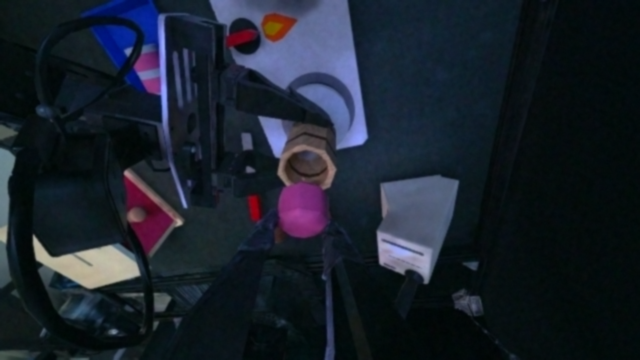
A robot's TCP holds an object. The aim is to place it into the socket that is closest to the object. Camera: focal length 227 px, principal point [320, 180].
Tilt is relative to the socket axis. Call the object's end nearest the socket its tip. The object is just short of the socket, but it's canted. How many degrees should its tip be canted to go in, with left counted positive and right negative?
-5.2°

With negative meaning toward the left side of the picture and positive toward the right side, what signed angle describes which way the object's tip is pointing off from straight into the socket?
-5.2°

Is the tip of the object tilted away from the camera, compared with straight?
No

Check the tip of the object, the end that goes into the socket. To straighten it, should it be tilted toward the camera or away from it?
Away from it

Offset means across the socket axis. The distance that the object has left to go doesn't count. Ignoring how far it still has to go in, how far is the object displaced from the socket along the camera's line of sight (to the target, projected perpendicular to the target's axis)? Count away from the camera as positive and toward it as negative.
-9.8 mm

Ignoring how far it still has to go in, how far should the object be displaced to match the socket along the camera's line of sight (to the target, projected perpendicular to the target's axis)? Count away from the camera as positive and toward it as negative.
+9.8 mm

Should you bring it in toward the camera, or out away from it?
Out away from it
